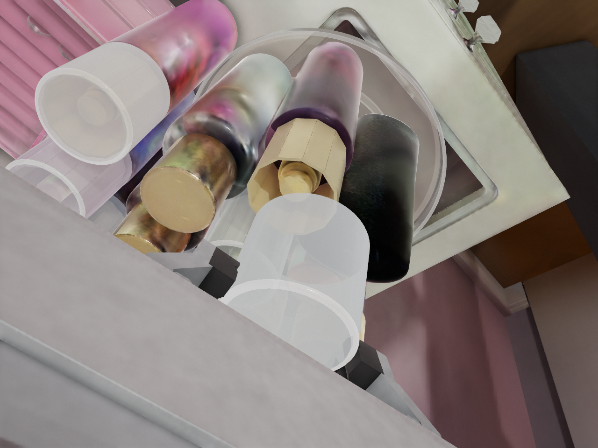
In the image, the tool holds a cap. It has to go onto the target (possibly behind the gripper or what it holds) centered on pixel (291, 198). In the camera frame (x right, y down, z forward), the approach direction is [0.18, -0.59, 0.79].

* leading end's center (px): (309, 242)
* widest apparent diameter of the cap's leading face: 120 px
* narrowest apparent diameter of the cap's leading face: 88 px
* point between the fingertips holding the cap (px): (284, 312)
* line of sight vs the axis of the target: 35°
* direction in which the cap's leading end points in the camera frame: [0.20, -0.62, 0.76]
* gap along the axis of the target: 29.1 mm
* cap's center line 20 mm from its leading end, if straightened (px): (300, 275)
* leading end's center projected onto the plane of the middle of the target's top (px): (319, 203)

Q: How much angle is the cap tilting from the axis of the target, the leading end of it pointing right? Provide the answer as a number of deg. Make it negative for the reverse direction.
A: 0

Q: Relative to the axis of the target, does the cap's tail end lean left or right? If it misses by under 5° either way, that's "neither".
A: neither

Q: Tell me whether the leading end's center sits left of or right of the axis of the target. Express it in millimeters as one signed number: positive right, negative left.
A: 13.1

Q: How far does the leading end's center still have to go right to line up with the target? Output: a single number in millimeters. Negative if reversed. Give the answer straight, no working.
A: -13.1

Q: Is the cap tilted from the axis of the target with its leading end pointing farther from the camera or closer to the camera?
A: closer

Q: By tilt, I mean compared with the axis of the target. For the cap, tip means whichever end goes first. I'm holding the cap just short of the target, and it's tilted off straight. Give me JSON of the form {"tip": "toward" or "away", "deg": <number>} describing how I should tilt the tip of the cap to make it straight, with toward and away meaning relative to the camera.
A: {"tip": "away", "deg": 3}
